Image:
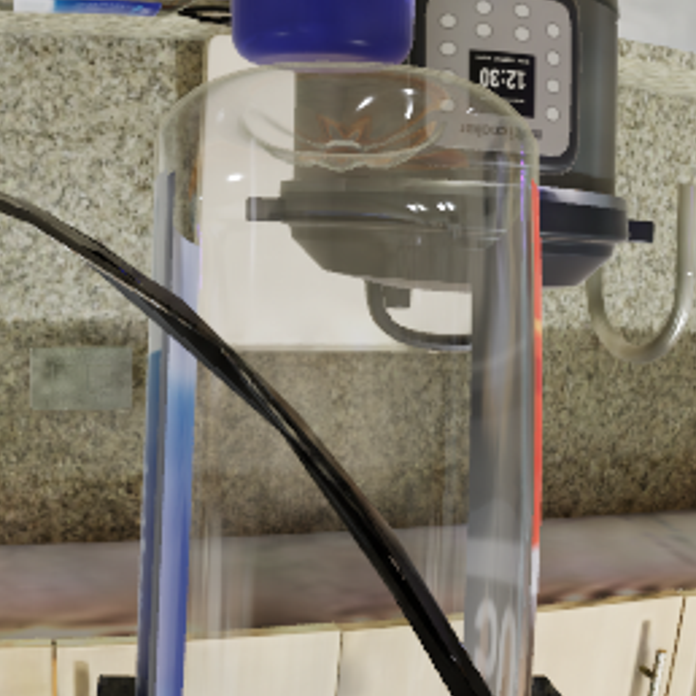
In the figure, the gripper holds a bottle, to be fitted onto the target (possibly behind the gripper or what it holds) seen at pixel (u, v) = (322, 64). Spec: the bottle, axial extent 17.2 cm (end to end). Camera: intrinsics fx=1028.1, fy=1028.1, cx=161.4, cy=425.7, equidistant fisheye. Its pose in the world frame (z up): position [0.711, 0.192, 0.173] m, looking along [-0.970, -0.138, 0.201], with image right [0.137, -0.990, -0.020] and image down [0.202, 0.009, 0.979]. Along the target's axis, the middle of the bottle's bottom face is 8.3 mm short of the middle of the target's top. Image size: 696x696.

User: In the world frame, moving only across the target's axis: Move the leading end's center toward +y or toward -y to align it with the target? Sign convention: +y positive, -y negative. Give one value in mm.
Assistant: 4.7
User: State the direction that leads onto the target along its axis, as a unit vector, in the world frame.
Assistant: [0.00, 0.00, -1.00]
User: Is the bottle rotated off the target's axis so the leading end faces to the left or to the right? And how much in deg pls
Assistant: Left, 1.4°
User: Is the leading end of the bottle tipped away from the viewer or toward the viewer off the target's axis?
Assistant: Away
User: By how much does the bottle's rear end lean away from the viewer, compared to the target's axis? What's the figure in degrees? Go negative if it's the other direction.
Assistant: -15.9
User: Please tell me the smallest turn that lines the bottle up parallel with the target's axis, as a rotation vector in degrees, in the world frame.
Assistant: [3, -16, 0]
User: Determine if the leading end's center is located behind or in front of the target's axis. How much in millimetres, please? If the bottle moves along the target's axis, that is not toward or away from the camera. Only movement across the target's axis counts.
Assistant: Hard to tell from this view: somewhere between 2.0 mm in front and 11.0 mm behind. A closer look or another angle would help.
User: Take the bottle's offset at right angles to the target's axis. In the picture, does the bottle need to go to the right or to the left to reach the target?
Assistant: It needs to go to the left.
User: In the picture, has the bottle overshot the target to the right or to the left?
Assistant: It has overshot to the right.
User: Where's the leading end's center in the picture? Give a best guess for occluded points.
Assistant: (342, 116)
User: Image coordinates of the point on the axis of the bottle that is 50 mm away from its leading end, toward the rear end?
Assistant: (340, 405)
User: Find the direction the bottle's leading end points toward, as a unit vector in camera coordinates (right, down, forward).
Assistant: [0.04, -1.00, 0.07]
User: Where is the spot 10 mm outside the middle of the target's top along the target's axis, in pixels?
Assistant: (321, 122)
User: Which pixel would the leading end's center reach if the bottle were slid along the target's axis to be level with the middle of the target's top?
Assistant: (342, 69)
